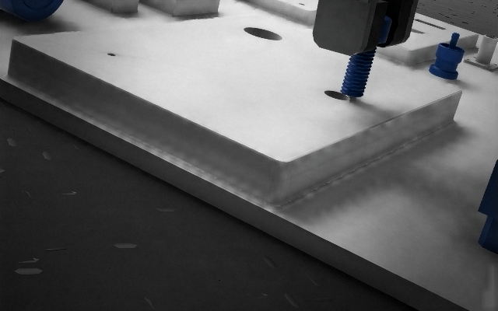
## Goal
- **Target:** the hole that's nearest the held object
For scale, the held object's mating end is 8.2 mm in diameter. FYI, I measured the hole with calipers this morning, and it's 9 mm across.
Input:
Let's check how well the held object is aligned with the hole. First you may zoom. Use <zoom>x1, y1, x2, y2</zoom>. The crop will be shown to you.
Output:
<zoom>310, 30, 410, 130</zoom>
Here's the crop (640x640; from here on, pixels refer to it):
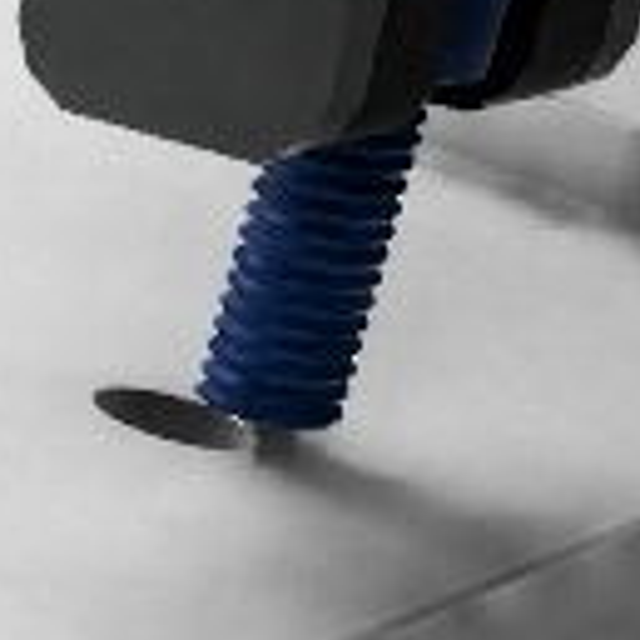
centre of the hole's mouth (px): x=175, y=417
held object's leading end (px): x=266, y=407
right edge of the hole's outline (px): x=255, y=439
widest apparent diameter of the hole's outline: 164 px
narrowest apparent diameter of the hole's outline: 44 px
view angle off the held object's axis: 75°
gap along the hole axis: 1.8 mm
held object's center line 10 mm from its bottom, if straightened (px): x=317, y=233
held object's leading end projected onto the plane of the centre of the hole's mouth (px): x=257, y=439
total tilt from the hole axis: 1°
